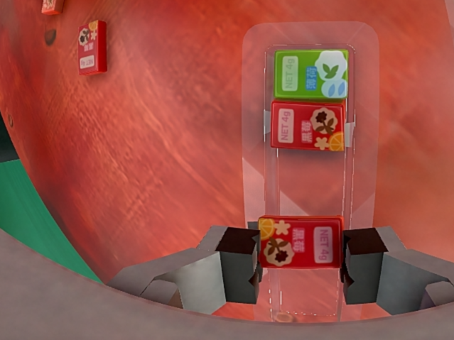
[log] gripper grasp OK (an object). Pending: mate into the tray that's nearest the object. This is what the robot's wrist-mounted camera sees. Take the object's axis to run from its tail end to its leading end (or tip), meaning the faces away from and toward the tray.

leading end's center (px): [302, 240]
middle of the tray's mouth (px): [307, 222]
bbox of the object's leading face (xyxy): [260, 213, 344, 264]
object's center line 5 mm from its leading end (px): [303, 244]
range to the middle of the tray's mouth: 10.3 cm
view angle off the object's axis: 14.8°
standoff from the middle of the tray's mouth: 1.14 cm
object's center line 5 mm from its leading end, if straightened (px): [300, 248]
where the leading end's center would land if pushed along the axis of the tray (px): [306, 224]
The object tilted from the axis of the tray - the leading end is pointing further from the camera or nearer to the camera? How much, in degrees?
further, 18.1°
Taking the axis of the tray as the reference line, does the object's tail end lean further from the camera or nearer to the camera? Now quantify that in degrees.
nearer, 18.1°
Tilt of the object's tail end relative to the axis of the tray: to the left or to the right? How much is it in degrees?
right, 4.0°
